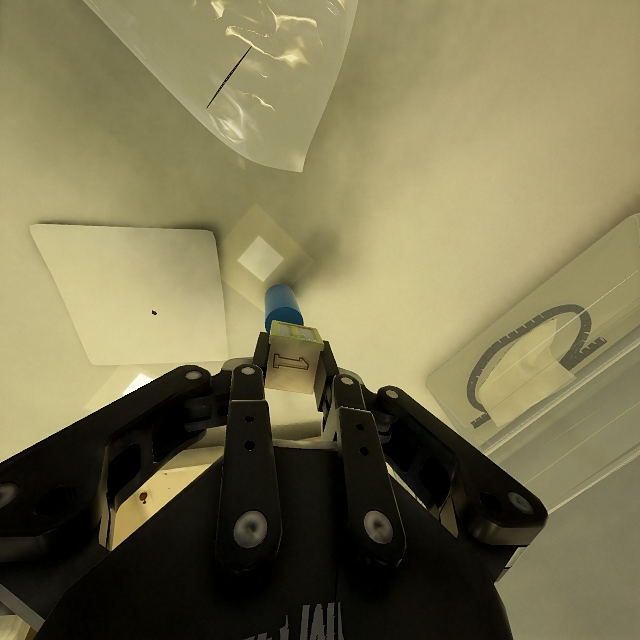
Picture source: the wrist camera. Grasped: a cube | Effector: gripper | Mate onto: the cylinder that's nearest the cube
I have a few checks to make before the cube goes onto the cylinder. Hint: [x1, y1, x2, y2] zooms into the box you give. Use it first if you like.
[190, 290, 330, 430]
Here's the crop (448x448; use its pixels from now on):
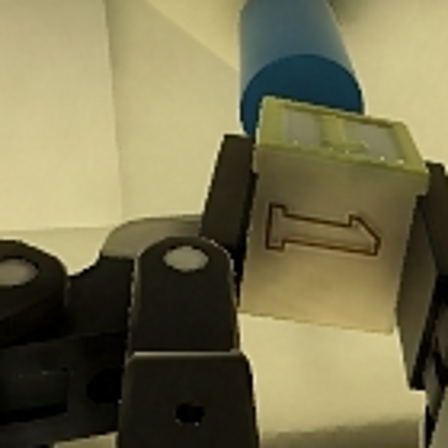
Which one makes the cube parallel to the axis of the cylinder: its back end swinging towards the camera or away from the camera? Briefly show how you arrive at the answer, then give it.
If it were straight, the cube would be seen about 31° from end-on
It's seen about 20° from end-on
Its back end leans 31 - 20 = 11° towards the camera, so its leading end points away from the camera
Final answer: away
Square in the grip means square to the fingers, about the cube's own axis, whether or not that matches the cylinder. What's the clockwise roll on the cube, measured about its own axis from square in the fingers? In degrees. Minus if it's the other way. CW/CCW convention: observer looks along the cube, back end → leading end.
2
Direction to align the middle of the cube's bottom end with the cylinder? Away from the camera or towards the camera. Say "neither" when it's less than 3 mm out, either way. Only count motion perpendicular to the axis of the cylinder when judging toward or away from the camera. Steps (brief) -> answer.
Leading end at (322, 179), cylinder at (303, 112)
Gap along the axis ≈ 27.9 mm
Pushed straight on, it lands at (310, 119)
Its miss has a component of 8.5 px away from the camera
Scale that way ≈ 3.85 px/mm
Offset = 8.5 / 3.85 = 2.2 mm
Final answer: neither
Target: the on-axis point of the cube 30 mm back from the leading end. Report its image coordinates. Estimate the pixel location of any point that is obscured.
(329, 240)
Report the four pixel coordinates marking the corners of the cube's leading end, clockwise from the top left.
(263, 94), (408, 120), (377, 259), (236, 239)
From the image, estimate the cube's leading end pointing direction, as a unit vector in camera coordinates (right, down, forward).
[-0.15, -0.24, 0.96]
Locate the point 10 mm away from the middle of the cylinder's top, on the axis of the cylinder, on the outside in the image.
(306, 131)
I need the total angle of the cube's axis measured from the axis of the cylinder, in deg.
11°
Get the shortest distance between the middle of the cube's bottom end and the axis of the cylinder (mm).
2.6 mm
